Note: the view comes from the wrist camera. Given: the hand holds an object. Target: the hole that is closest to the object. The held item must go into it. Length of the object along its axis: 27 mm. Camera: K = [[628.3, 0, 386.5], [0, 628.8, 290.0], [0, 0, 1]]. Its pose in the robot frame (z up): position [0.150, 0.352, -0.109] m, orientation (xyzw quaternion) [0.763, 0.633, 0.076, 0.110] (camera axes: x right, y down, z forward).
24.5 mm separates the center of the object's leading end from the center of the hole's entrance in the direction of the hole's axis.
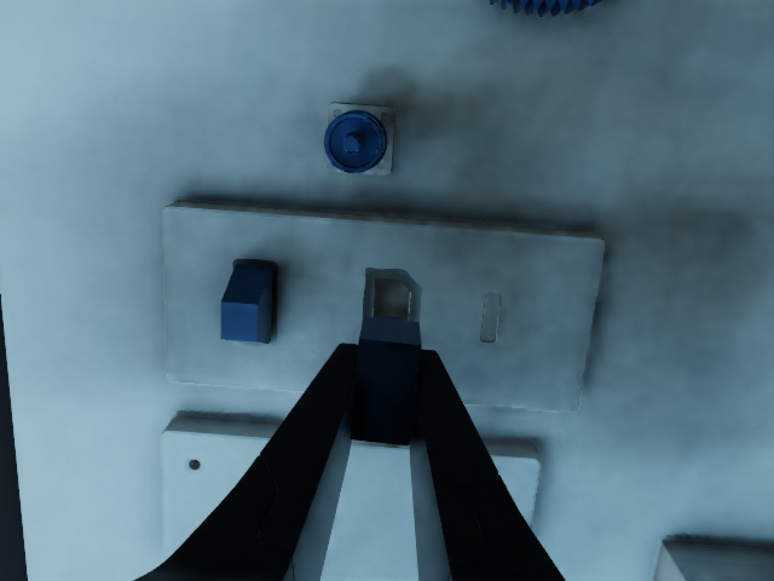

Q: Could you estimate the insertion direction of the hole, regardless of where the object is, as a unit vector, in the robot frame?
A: [0.00, 0.00, -1.00]
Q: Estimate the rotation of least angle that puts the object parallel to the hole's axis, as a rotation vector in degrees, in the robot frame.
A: [0, 3, 0]
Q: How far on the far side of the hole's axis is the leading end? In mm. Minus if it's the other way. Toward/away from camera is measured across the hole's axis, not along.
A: +1.8
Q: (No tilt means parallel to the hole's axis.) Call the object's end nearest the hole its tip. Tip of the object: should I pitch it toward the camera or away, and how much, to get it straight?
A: Toward, 3°
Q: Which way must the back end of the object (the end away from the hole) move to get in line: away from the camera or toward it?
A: Away from the camera
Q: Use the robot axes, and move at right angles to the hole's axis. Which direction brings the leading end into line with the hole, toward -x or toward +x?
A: -x
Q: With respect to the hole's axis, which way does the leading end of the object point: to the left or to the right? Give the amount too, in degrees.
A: 0°
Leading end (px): [387, 350]
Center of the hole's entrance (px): [391, 311]
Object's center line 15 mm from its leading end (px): [386, 372]
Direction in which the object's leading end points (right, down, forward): [0.03, -0.22, 0.98]
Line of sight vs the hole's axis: 17°
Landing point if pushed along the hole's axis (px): [389, 318]
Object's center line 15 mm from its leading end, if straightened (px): [386, 375]
